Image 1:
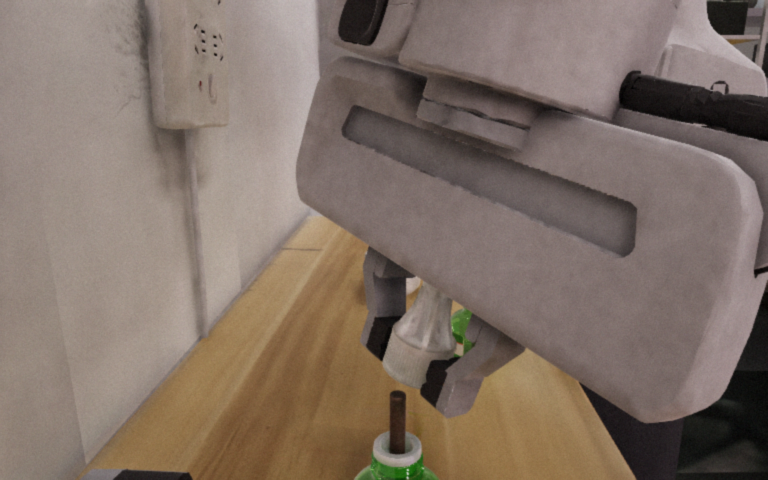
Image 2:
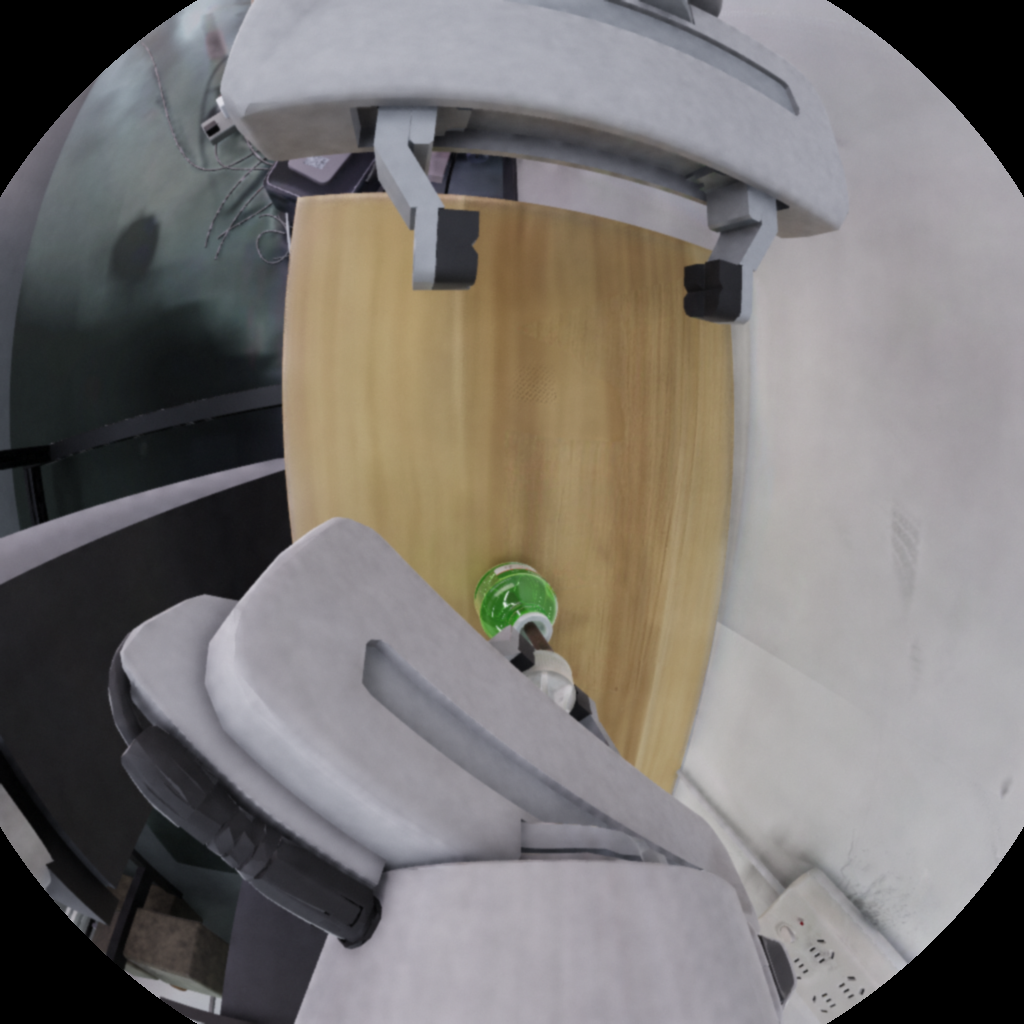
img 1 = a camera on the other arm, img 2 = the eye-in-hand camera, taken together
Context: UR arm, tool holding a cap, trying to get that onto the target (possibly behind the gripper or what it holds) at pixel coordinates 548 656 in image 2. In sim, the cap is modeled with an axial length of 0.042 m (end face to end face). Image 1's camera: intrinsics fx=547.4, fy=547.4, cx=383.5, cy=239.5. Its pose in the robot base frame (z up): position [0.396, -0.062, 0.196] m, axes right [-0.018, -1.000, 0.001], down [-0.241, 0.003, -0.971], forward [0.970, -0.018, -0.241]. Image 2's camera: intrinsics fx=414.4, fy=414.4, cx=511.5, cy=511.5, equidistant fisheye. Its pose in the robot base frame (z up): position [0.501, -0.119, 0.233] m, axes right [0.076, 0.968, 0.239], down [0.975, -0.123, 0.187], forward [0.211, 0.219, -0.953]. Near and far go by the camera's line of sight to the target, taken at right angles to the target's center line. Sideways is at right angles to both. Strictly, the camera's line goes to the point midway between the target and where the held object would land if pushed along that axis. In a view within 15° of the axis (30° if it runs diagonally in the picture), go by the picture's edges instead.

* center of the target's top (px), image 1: [397, 393]
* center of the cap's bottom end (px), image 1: [414, 370]
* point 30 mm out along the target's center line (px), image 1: [398, 327]
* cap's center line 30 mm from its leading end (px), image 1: [432, 307]
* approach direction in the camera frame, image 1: [0.00, 0.97, 0.24]
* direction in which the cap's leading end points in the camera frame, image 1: [-0.23, 0.93, 0.30]
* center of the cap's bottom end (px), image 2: [539, 677]
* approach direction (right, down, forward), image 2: [-0.24, -0.19, 0.95]
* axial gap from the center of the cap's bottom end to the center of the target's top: 9 mm
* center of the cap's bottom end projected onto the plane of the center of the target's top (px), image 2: [533, 667]
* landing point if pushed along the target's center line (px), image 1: [414, 388]
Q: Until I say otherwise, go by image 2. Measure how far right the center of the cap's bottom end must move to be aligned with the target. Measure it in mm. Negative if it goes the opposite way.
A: 8
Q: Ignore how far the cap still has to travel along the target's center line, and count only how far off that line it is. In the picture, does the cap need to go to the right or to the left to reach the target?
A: It needs to go to the right.
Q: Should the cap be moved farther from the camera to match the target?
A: No
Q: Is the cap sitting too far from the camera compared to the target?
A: Yes
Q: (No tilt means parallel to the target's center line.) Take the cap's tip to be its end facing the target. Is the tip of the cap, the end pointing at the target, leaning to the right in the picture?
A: Yes
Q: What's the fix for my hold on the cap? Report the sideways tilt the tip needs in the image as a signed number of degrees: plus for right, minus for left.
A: -10°
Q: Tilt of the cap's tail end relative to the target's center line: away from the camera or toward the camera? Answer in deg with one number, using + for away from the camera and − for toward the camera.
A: -9
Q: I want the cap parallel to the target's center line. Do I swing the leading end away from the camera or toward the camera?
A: toward
